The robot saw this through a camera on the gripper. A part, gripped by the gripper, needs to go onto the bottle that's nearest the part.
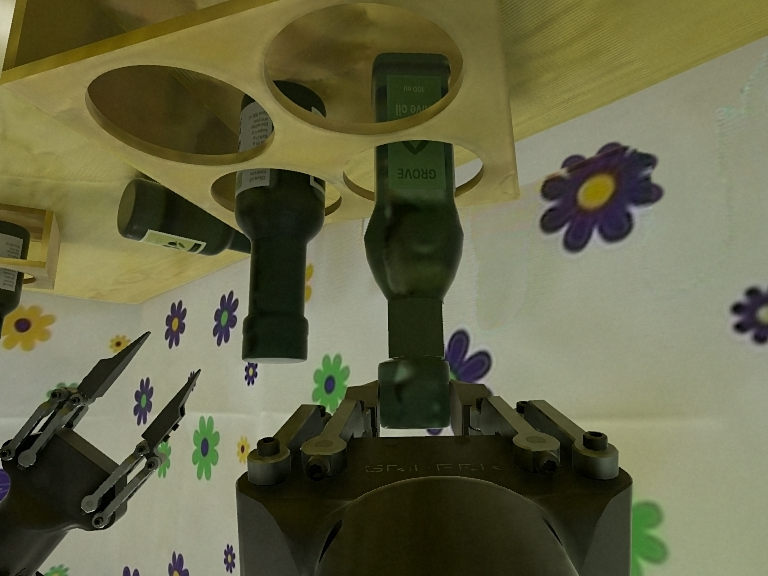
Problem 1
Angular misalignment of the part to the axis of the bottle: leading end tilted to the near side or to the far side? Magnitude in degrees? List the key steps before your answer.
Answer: If it were straight, the part would be seen about 84° from end-on
It's seen about 85° from end-on
Its tail end leans 85 - 84 = 1° to the far side, so its leading end points to the near side
Answer: near side, 1 degree
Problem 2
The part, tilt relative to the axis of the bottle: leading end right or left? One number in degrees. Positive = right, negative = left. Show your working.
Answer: Leading end at (413, 360)
20 mm back along its center line: (414, 407)
If it were straight, that would be at (414, 407)
The difference has a component of 0.1 px right
At about 2.3 px/mm, that's 0.1 / 2.3 = 0.0 mm
Its tail end leans asin(0.0 / 20) = 0° that way
Answer: 0
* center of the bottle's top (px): (417, 358)
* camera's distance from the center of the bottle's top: 22.6 cm
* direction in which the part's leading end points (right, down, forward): [-0.02, -0.97, 0.23]
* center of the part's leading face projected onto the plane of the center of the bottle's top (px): (413, 358)
